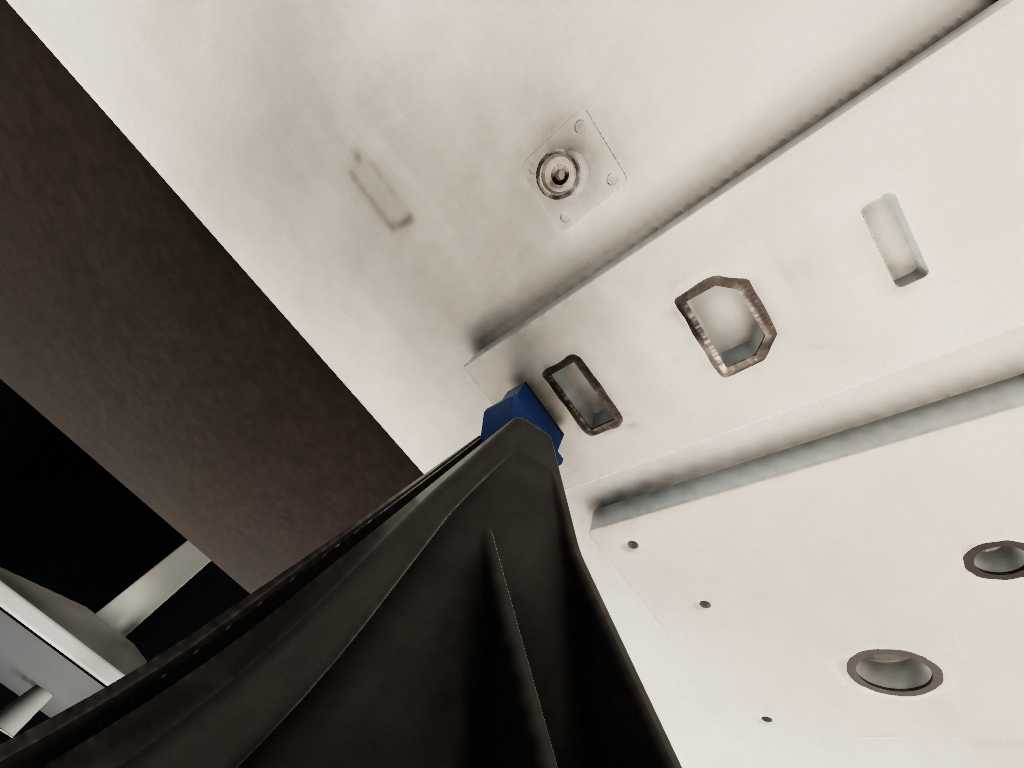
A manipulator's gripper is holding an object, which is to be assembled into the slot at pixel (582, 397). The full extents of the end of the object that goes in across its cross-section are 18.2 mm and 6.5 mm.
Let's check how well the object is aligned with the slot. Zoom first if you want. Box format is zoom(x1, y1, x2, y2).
zoom(420, 300, 650, 530)
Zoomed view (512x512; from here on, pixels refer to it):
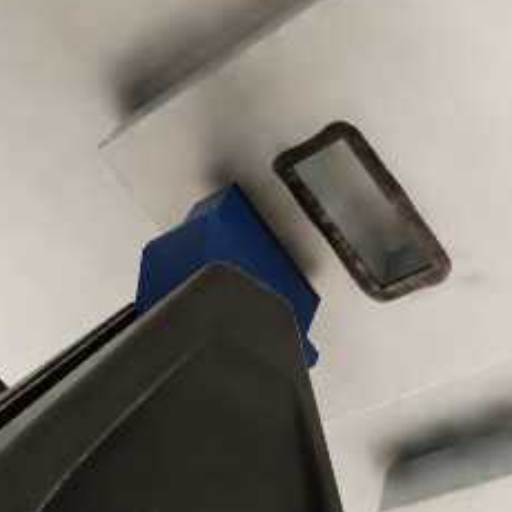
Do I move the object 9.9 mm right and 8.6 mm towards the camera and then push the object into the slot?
Yes. It's already straight, so go ahead.
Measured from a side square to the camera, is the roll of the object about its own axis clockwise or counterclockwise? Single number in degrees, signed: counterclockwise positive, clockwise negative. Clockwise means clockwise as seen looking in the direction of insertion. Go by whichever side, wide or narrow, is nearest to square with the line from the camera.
-31
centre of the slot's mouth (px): (362, 216)
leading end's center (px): (258, 251)
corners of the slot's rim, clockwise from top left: (289, 166), (343, 137), (435, 265), (380, 289)
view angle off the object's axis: 35°
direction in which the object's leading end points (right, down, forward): [0.32, -0.45, 0.83]
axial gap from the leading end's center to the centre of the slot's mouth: 2.5 mm
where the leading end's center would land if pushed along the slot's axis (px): (263, 240)
